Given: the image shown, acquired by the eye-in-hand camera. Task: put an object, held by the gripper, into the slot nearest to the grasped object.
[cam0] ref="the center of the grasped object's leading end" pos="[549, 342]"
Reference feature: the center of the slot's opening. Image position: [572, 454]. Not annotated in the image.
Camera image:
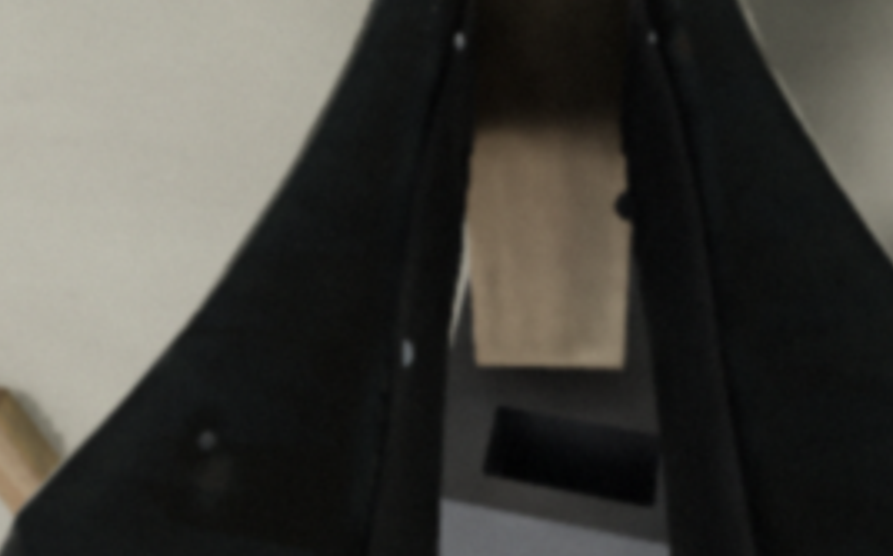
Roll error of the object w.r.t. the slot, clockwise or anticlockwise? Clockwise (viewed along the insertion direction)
anticlockwise
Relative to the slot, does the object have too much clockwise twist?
No.
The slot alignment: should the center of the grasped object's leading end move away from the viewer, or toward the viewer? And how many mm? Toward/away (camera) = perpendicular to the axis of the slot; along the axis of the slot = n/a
toward, 12.2 mm
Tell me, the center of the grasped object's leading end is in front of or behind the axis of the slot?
behind
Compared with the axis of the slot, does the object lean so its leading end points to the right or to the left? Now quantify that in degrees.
left, 1.2°
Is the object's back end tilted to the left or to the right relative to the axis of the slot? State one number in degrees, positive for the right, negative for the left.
+1.2
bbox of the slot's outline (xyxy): [481, 405, 661, 508]
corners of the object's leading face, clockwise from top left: [477, 317], [620, 319], [624, 369], [476, 366]
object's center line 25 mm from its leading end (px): [547, 208]
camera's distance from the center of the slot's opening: 16.3 cm
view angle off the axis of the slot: 30.8°
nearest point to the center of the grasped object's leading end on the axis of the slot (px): [571, 432]
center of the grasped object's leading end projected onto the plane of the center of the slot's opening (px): [550, 365]
